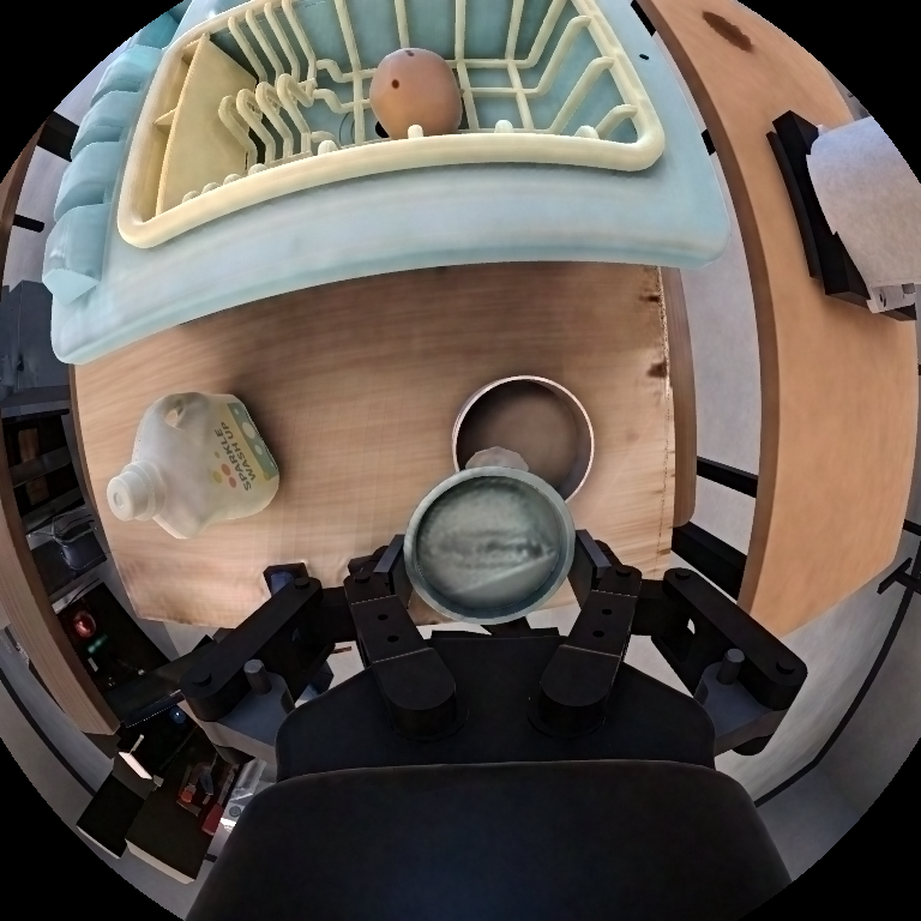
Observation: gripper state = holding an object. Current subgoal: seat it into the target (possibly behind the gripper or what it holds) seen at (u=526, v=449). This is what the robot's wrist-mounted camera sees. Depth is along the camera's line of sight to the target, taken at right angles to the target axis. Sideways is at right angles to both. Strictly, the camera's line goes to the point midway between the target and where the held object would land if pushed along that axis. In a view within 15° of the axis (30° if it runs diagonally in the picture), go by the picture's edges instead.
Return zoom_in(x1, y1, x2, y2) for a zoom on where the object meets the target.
zoom_in(220, 220, 710, 710)
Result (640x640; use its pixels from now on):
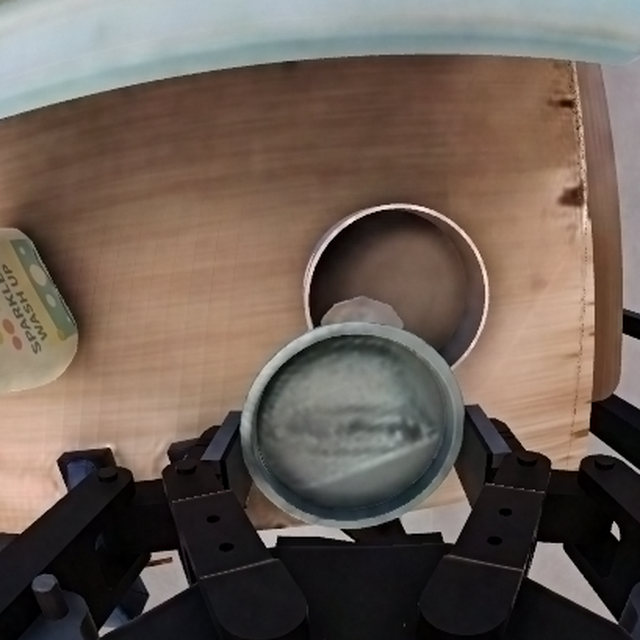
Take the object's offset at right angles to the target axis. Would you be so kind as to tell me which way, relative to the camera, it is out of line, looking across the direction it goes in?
Away from the camera
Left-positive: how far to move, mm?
-32.8 mm
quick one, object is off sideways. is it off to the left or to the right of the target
to the left
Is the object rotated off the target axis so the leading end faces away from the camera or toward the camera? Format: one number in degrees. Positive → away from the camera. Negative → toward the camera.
+0.6
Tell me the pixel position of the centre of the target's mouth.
(400, 300)
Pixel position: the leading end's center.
(352, 423)
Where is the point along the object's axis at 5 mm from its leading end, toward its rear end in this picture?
(354, 430)
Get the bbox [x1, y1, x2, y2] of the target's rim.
[309, 208, 484, 386]
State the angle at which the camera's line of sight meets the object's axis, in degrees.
24.2 degrees
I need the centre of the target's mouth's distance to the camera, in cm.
15.7 cm
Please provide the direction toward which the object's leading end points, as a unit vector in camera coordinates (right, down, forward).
[-0.05, -0.18, 0.98]
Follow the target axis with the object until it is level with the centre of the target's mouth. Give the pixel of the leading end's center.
(345, 401)
